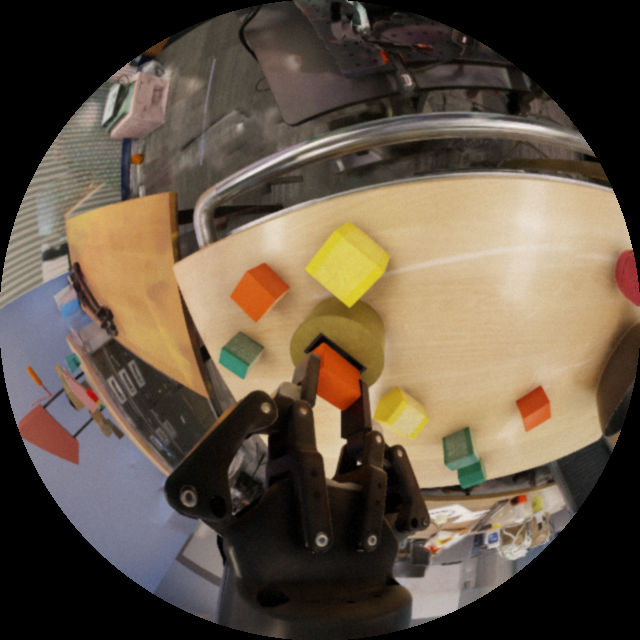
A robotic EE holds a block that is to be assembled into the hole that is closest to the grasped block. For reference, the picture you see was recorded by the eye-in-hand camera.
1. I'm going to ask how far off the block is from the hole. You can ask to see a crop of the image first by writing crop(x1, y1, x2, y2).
crop(290, 300, 390, 400)
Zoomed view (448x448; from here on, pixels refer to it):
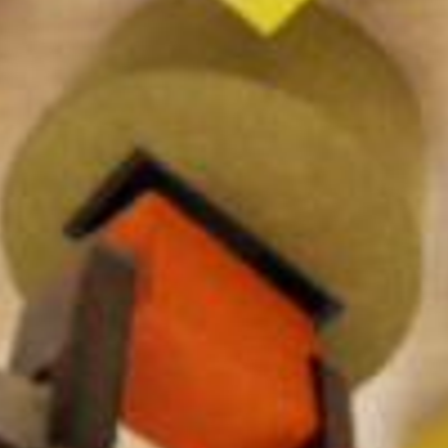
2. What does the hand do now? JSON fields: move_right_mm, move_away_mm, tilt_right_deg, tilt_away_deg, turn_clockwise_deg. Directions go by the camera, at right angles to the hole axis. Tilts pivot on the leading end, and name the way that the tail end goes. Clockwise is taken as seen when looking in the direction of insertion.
{"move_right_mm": 0.3, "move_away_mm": 0.3, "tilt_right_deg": -13, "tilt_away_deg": 0, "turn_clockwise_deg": -9}
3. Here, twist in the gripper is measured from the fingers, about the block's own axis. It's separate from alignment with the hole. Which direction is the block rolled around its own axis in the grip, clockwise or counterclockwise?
clockwise
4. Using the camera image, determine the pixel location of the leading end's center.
(193, 285)
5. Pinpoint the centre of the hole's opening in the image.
(201, 269)
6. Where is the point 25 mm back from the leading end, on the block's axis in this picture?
(191, 402)
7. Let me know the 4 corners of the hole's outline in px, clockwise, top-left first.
(145, 158), (331, 303), (251, 367), (74, 234)
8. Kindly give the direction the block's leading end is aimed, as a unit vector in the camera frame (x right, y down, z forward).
[0.06, -0.50, 0.86]
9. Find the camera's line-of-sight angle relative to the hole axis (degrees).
39 degrees
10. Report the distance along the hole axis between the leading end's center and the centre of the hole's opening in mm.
4.7 mm
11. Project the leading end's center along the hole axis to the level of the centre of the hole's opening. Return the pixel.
(200, 267)
